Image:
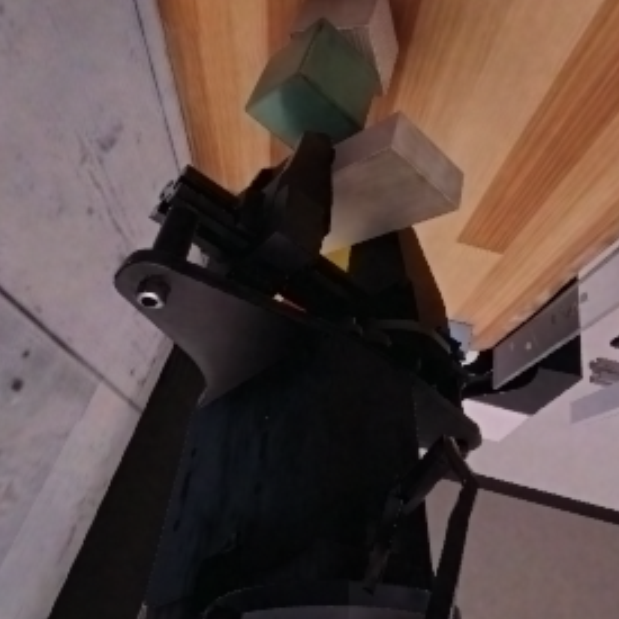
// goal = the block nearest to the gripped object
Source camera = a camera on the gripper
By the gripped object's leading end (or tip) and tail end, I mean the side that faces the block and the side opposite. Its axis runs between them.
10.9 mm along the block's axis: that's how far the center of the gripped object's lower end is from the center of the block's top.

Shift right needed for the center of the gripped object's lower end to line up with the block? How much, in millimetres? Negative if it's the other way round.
-16.3
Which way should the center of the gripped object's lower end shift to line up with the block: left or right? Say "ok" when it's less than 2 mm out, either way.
Left
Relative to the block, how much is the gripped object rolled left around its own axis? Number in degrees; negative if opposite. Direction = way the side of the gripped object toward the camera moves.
1
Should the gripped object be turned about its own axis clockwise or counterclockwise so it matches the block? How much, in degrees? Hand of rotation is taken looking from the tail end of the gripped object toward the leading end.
Clockwise, 1°
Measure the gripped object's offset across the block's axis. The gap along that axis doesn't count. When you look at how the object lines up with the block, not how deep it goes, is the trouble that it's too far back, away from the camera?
Yes
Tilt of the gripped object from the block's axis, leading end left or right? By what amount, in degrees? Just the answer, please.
Right, 1°
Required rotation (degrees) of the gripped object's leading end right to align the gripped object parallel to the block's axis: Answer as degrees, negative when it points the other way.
-1
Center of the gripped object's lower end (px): [330, 189]
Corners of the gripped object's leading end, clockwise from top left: [226, 203], [400, 108], [465, 172], [284, 242]
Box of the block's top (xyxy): [240, 70, 366, 162]
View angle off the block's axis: 49°
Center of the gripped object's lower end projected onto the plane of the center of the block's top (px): [338, 165]
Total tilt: 1°
